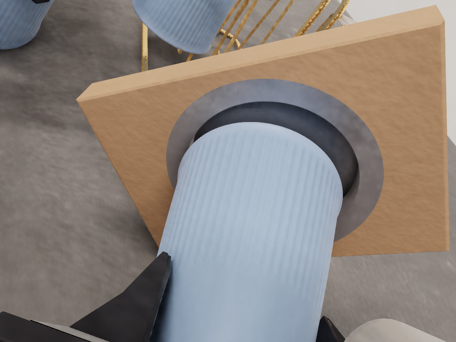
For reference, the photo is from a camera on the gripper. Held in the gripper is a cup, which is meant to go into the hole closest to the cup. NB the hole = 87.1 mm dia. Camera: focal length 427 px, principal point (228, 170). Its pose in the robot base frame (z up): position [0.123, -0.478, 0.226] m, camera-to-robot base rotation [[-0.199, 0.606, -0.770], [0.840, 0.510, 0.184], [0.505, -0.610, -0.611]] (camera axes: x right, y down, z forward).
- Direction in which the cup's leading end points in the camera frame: [0.20, -0.60, 0.78]
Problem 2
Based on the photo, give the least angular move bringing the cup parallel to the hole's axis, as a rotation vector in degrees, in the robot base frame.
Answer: [0, 1, 0]
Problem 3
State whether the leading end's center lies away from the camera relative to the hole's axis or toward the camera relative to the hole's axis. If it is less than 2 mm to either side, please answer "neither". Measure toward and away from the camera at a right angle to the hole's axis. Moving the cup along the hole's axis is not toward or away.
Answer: Away
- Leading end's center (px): (257, 192)
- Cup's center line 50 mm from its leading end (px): (240, 267)
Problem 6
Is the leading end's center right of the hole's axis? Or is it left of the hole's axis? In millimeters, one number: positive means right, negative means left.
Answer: -4.4
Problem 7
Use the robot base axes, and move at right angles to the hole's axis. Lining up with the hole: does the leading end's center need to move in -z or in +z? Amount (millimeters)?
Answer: +z, 9.4 mm
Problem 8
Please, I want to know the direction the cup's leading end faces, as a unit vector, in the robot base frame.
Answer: [-1.00, 0.01, -0.01]
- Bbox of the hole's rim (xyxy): [186, 101, 358, 238]
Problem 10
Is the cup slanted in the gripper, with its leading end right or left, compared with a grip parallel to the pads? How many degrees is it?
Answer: Right, 4.7°
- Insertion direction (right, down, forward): [0.20, -0.61, 0.77]
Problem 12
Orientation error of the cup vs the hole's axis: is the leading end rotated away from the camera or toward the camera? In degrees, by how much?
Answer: Away, 0.8°
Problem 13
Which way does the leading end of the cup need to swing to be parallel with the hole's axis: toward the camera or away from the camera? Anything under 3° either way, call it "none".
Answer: none
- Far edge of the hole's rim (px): (256, 235)
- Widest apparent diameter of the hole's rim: 175 px
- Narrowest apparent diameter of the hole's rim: 135 px
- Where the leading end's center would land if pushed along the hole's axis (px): (258, 188)
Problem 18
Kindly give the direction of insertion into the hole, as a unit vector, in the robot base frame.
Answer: [-1.00, 0.00, 0.00]
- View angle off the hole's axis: 39.2°
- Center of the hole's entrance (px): (269, 178)
